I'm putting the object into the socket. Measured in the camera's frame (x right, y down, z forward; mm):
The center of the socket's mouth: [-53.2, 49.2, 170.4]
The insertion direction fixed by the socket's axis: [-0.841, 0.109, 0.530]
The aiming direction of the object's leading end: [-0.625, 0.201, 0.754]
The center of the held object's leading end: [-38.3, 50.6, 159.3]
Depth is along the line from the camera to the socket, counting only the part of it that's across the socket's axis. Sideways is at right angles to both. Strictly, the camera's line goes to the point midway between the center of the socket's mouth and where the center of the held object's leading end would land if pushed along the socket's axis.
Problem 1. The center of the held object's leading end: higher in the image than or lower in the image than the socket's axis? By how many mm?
3.7 mm lower
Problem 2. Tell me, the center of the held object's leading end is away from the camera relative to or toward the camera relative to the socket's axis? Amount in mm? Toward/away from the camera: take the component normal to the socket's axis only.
0.4 mm toward
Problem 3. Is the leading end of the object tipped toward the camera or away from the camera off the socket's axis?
Away
